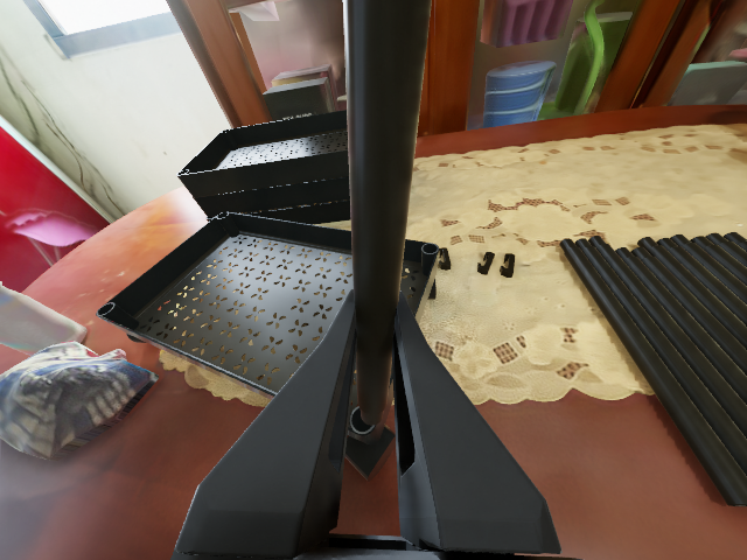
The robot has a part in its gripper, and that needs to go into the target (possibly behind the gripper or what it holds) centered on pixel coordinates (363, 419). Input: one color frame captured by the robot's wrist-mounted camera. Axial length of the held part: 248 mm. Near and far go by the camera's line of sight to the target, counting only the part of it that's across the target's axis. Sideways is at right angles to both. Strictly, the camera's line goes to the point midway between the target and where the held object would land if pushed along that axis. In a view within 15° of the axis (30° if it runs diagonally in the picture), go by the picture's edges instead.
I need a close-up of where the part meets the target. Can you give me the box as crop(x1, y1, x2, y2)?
crop(330, 360, 450, 480)
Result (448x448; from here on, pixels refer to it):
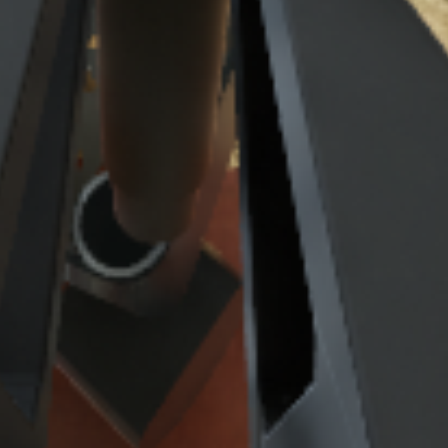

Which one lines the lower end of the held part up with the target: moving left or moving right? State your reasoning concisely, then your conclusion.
Leading end at [154, 201], target at [122, 220]
Gap along the axis ≈ 13.8 mm
Pushed straight in, it lands at [166, 225]
Its miss has a component of 37.2 px right
Scale that way ≈ 6.06 px/mm
Offset = 37.2 / 6.06 = 6.1 mm
=> Left

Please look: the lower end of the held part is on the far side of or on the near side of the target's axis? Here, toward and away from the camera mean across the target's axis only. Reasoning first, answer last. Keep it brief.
Leading end at [154, 201], target at [122, 220]
Gap along the axis ≈ 13.8 mm
Pushed straight in, it lands at [166, 225]
Its miss has a component of 29.0 px to the near side
Scale that way ≈ 6.14 px/mm
Offset = 29.0 / 6.14 = 4.7 mm
=> Near side

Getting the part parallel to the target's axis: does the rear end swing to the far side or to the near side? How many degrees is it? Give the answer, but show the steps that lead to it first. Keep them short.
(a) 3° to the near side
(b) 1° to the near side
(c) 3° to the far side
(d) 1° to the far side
Leading end at [154, 201]
50 mm back along its center line: [161, 22]
If it were straight, that would be at [98, 81]
The difference has a component of 20.1 px to the far side
At about 7.56 px/mm, that's 20.1 / 7.56 = 2.7 mm
Its rear end leans asin(2.7 / 50) = 3° that way, so its leading end points to the near side
=> a

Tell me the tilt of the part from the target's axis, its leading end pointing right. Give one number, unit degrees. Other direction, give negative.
-12

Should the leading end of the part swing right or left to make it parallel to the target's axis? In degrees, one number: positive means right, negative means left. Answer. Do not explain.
12
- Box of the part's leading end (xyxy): [113, 159, 196, 245]
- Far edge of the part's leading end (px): [134, 164]
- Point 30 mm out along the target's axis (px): [89, 163]
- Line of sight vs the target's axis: 17°
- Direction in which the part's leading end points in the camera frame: [-0.02, 0.78, 0.63]
